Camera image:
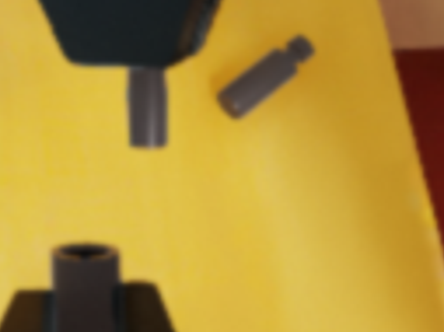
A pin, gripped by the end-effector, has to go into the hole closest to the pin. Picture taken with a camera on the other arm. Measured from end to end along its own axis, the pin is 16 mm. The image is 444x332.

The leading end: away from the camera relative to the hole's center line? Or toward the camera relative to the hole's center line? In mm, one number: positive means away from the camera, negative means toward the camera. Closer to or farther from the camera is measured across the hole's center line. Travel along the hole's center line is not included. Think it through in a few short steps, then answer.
Leading end at [148, 146], hole at [85, 250]
Gap along the axis ≈ 12.3 mm
Pushed straight in, it lands at [151, 248]
Its miss has a component of 2.2 px away from the camera
Scale that way ≈ 2.0 px/mm
Offset = 2.2 / 2.0 = 1.1 mm
Final answer: 1.1
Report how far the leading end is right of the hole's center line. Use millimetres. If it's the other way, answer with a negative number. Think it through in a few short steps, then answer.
Leading end at [148, 146], hole at [85, 250]
Gap along the axis ≈ 12.3 mm
Pushed straight in, it lands at [151, 248]
Its miss has a component of 66.4 px right
Scale that way ≈ 8.23 px/mm
Offset = 66.4 / 8.23 = 8.1 mm
Final answer: 8.1
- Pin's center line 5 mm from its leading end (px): [147, 105]
